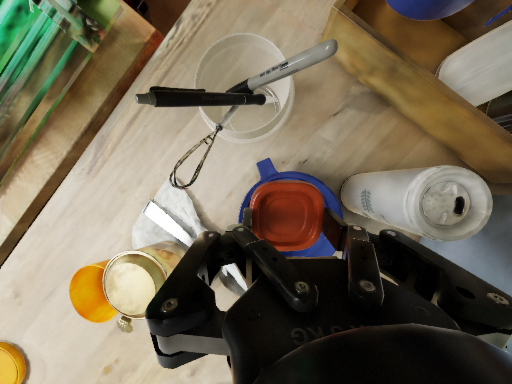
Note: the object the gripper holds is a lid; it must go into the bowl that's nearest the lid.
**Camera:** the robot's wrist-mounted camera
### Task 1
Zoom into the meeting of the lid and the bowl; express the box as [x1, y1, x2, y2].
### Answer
[180, 110, 420, 350]
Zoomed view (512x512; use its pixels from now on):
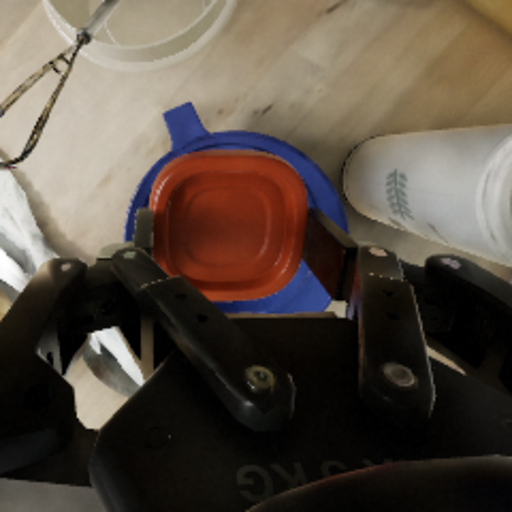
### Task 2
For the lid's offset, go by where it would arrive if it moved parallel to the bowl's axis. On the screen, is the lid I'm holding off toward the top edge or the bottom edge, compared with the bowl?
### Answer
top
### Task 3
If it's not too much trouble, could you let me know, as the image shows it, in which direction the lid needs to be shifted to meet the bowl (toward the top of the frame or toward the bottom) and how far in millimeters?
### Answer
Toward the bottom of the frame, 11 mm
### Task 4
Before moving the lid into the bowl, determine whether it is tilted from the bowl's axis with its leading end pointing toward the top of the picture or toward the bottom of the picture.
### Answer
up
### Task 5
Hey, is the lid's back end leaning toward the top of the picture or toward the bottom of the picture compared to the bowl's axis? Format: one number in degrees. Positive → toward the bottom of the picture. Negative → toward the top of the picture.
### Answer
12
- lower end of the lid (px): (225, 224)
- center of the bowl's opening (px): (233, 243)
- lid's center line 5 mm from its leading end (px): (227, 229)
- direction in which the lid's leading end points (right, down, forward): [-0.02, -0.26, 0.97]
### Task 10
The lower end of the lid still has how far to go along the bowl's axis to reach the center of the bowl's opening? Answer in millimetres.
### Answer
Unclear when looking along the axis: roughly 7 to 26 mm. A side view would settle it.
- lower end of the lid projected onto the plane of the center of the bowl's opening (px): (223, 220)
